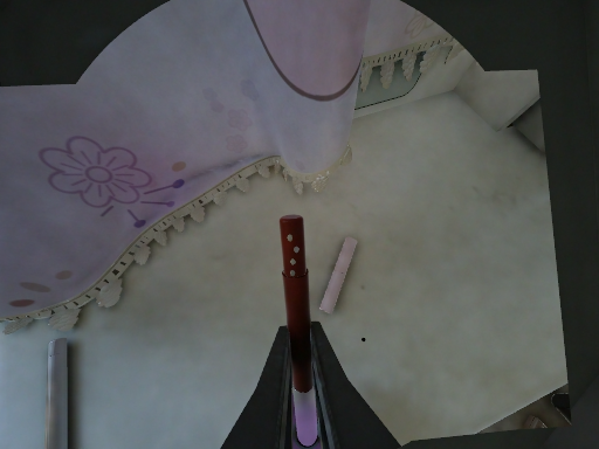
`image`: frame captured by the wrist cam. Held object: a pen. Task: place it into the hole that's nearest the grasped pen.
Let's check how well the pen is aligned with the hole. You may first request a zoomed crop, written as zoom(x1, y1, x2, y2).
zoom(250, 329, 370, 449)
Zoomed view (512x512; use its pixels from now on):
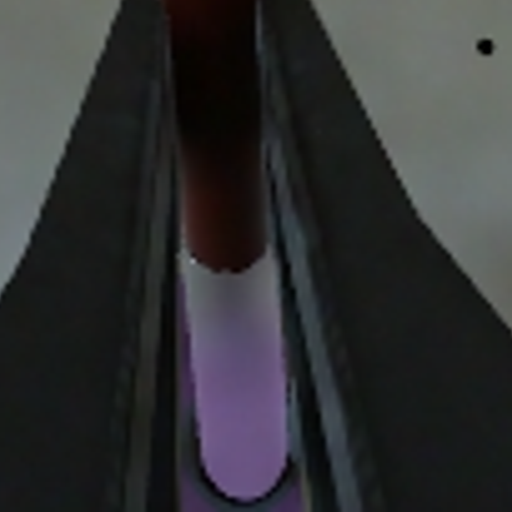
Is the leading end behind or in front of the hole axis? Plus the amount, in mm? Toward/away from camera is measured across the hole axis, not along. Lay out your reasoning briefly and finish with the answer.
Leading end at (244, 444), hole at (243, 436)
Gap along the axis ≈ 3.4 mm
Pushed straight in, it lands at (246, 464)
Its miss has a component of 27.3 px toward the viewer
Scale that way ≈ 8.91 px/mm
Offset = 27.3 / 8.91 = 3.1 mm
Final answer: 3.1 mm in front
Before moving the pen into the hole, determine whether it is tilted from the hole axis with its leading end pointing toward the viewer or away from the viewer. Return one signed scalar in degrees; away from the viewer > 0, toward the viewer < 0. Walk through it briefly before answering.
If it were straight, the pen would be seen about 33° from end-on
It's seen about 27° from end-on
Its rear end leans 33 - 27 = 6° toward the viewer, so its leading end points away from the viewer
Final answer: 6
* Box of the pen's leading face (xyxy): [201, 391, 287, 502]
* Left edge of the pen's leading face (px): (201, 450)
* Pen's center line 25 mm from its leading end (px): (234, 315)
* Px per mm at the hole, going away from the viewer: 8.7
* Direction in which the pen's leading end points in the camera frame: [0.06, 0.96, 0.28]
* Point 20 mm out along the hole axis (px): (232, 321)
